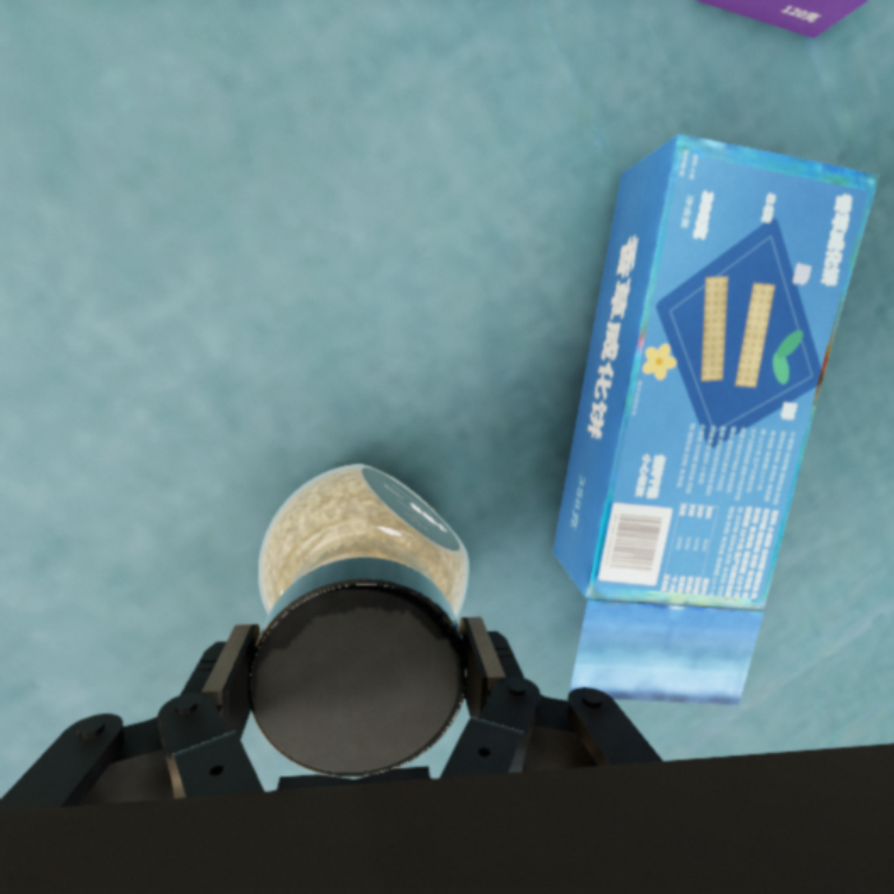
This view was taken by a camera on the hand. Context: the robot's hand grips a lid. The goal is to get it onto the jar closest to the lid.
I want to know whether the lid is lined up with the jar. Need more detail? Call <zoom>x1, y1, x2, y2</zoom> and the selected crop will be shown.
<zoom>180, 460, 540, 820</zoom>
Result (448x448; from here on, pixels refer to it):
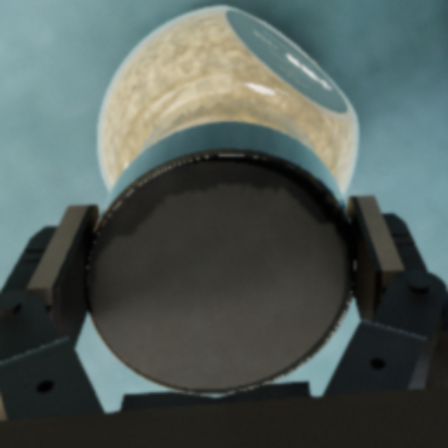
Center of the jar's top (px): (226, 207)
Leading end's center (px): (226, 236)
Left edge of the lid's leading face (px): (99, 235)
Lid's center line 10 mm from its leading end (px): (225, 257)
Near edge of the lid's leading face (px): (234, 120)
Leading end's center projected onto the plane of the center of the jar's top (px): (229, 189)
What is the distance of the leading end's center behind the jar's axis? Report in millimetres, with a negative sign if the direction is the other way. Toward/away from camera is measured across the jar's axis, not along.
-6.0
